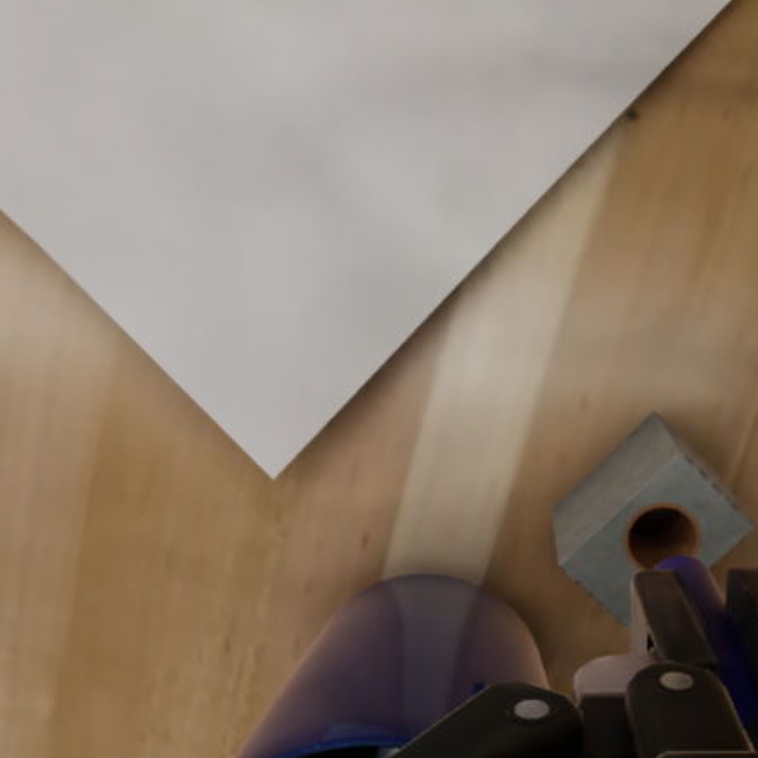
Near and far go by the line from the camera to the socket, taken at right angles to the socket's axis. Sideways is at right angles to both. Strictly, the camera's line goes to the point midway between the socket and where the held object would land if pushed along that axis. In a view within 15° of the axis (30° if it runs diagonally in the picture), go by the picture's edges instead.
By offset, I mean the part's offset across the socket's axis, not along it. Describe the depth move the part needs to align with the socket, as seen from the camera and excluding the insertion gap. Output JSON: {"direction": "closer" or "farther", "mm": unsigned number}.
{"direction": "farther", "mm": 2.1}
